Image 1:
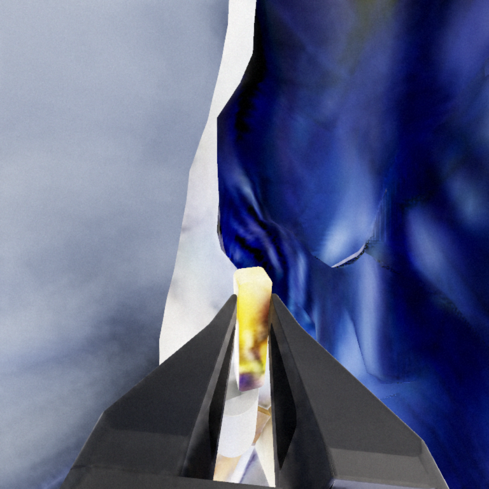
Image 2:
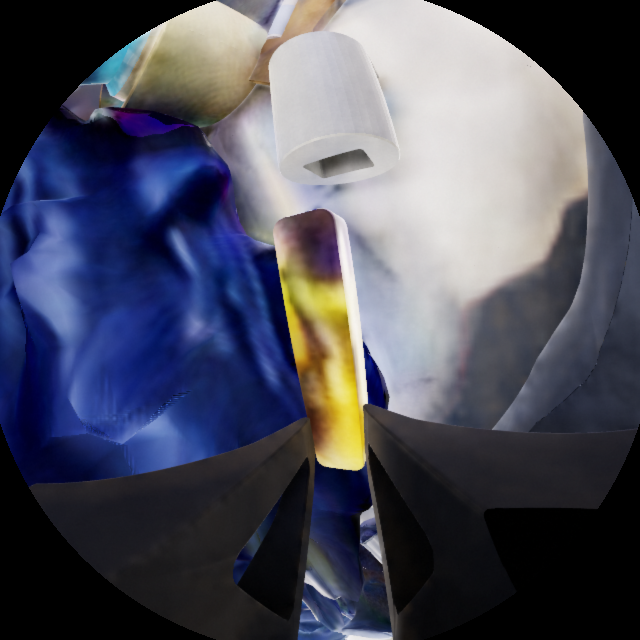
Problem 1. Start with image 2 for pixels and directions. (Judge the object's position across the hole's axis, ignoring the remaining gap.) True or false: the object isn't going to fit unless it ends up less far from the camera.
False
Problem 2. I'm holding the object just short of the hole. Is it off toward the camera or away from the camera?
It's off toward the camera.
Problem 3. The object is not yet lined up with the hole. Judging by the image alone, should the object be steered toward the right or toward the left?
Toward the right
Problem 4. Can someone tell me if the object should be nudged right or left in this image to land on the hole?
It should be nudged right.
